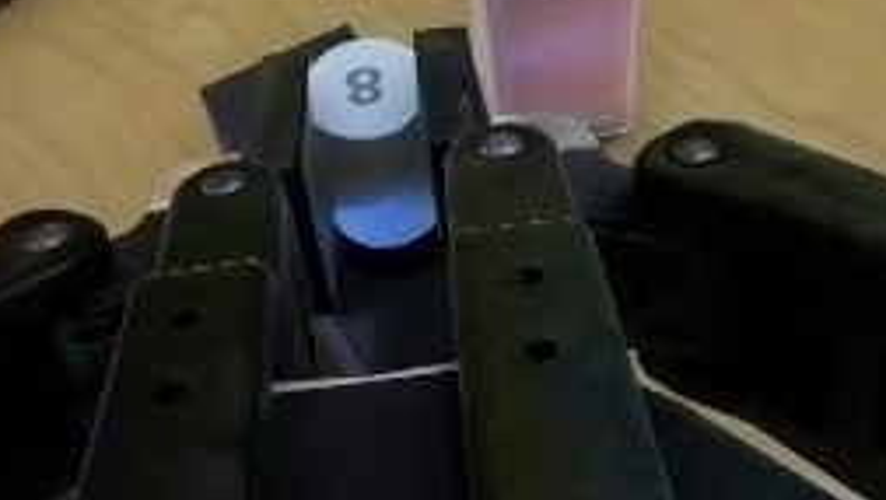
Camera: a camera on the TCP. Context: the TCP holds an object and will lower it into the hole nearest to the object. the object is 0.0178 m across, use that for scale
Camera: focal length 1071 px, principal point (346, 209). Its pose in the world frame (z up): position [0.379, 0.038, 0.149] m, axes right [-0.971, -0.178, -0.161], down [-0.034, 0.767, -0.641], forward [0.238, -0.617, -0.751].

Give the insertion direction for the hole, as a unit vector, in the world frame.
[0.00, 0.00, -1.00]
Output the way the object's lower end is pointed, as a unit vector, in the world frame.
[0.05, -0.15, -0.99]
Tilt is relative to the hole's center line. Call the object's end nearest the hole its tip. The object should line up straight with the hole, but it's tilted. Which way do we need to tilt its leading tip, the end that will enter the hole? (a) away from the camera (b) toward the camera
b
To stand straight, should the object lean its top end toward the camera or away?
away
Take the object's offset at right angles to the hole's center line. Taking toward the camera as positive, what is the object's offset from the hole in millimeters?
-3.4 mm
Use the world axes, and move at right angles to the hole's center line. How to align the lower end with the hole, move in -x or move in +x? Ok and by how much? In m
-x, 0.0014 m
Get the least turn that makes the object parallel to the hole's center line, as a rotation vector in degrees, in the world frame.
[8, 3, 0]
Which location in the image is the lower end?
(387, 197)
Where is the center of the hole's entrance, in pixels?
(395, 228)
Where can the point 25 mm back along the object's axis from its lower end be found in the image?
(366, 97)
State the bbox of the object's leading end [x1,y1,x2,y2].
[329, 149, 445, 248]
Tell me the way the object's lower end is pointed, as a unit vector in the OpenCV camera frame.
[0.14, 0.52, 0.84]
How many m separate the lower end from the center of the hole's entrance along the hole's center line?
0.0035 m
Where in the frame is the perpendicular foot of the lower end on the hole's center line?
(392, 213)
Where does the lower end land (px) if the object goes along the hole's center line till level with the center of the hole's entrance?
(390, 212)
